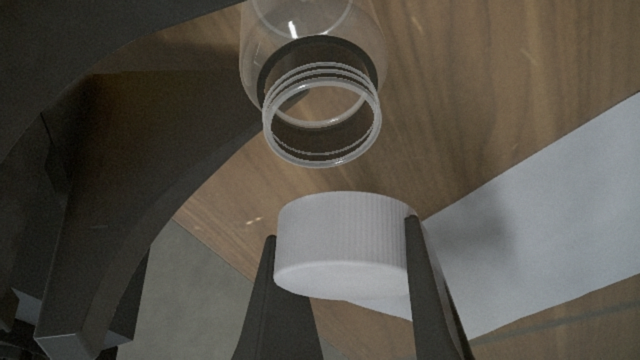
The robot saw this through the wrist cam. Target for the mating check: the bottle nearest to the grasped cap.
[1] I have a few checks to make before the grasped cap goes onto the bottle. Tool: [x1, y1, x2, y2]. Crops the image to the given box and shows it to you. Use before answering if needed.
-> [210, 40, 520, 350]
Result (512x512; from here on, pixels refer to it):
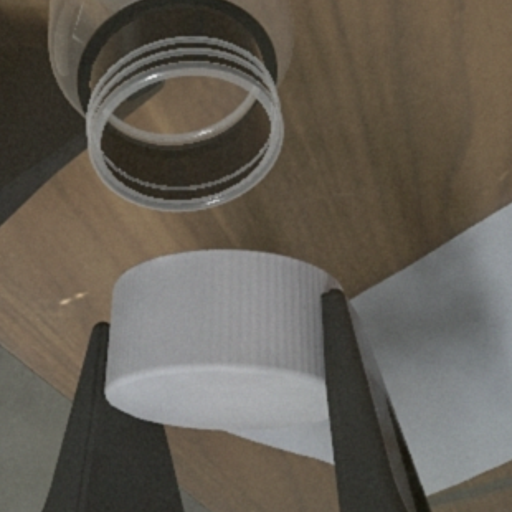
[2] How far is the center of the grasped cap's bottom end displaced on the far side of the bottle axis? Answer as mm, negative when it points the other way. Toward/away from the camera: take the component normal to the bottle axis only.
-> +13.8
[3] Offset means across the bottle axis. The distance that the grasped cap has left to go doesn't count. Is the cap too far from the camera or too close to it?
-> Too far from the camera, by 13.8 mm.
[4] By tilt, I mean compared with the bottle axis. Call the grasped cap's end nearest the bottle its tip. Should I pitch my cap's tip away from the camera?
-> Yes.
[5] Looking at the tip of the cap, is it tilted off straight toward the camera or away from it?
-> Toward
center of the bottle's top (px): [187, 148]
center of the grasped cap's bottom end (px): [221, 293]
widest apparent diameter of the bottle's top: 197 px
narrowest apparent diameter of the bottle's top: 146 px
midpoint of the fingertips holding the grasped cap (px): [230, 318]
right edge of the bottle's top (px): [285, 133]
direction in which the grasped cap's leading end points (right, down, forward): [0.04, -0.89, 0.45]
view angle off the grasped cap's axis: 68°
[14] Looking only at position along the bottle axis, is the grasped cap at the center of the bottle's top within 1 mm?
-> no
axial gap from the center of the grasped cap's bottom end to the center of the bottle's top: 20.5 mm
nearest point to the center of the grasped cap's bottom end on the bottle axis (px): [200, 241]
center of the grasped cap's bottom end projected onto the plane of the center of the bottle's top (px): [207, 202]
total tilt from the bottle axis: 16°
